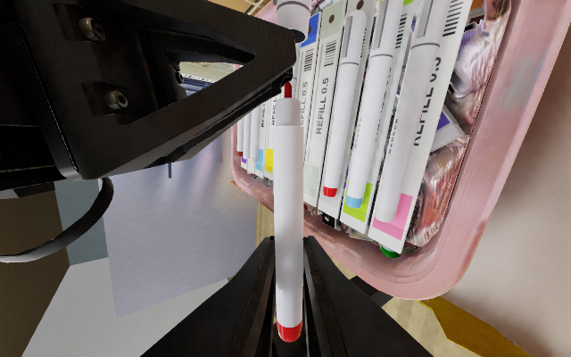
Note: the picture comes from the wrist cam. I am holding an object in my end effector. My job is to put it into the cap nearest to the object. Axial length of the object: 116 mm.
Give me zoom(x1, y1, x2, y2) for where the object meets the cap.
zoom(200, 0, 430, 230)
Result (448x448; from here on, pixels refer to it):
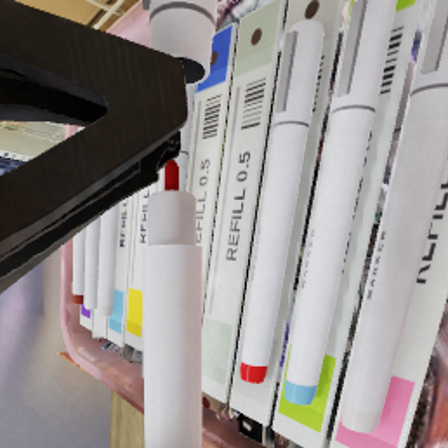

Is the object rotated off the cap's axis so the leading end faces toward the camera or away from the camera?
Away

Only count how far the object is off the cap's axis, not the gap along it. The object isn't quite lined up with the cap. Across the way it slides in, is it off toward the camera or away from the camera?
toward

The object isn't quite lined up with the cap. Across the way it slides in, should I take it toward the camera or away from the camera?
away
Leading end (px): (171, 159)
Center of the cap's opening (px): (178, 71)
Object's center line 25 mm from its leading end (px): (172, 280)
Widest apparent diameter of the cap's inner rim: 54 px
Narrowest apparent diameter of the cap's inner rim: 28 px
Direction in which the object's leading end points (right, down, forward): [-0.01, -0.99, -0.15]
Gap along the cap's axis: 19.4 mm
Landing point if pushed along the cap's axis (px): (179, 55)
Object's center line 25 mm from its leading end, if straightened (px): (162, 280)
